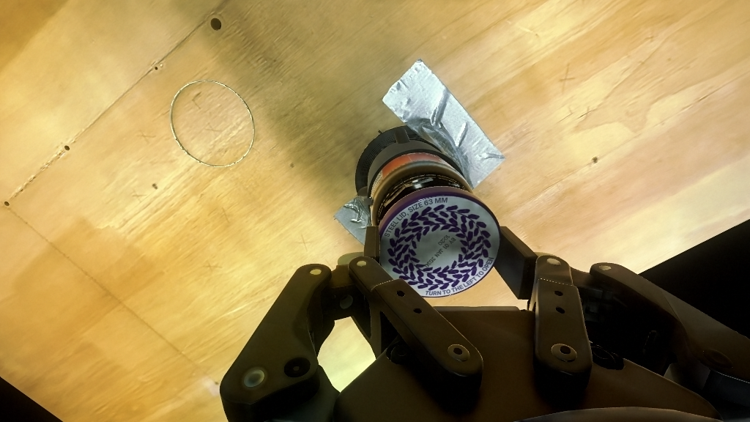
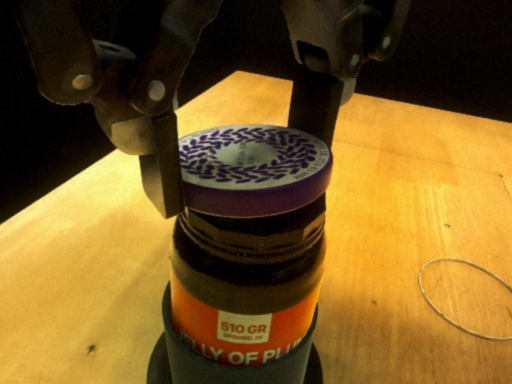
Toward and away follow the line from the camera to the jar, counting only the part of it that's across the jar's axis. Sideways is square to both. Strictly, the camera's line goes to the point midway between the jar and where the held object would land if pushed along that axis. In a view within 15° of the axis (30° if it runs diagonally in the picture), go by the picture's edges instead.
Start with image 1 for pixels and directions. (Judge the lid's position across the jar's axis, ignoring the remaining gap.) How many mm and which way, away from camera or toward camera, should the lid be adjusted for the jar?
4 mm toward the camera.
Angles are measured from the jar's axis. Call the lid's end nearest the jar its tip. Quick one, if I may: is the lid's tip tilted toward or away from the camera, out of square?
Toward
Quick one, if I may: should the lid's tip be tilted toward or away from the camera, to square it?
Away
